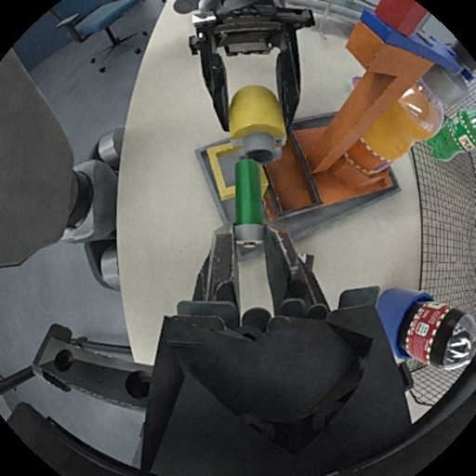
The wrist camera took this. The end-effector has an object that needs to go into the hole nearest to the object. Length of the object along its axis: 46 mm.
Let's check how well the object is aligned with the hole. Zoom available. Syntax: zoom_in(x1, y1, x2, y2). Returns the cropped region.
zoom_in(180, 130, 320, 270)
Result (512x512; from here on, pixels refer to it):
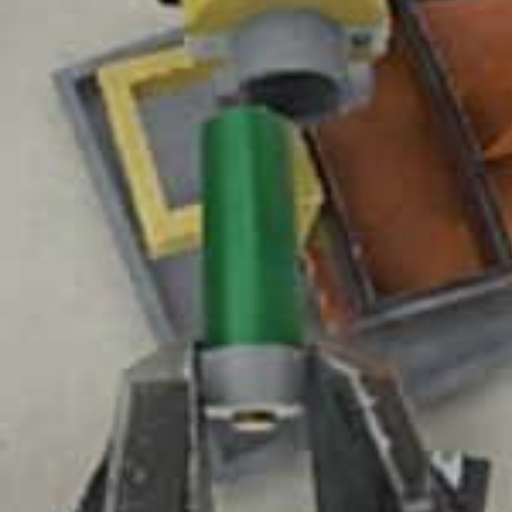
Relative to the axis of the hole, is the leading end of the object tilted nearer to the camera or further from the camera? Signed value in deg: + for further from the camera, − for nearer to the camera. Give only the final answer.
-1
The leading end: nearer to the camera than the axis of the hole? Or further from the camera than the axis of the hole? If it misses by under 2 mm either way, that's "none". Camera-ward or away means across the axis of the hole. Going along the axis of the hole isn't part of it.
nearer
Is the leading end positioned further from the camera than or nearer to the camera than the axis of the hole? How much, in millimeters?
3.2 mm nearer
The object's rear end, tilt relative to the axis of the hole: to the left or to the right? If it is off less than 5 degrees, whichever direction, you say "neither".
neither
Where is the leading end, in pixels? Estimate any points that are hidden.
(245, 127)
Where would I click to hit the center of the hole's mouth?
(292, 100)
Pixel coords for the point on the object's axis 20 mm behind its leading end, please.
(249, 248)
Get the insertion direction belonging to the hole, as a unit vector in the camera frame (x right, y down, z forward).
[-0.03, -0.99, 0.16]
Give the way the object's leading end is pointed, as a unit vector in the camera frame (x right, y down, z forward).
[-0.02, -0.99, 0.14]
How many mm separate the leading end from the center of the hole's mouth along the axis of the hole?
6.5 mm
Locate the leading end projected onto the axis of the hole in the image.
(295, 134)
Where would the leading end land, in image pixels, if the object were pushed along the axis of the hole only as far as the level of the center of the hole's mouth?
(243, 93)
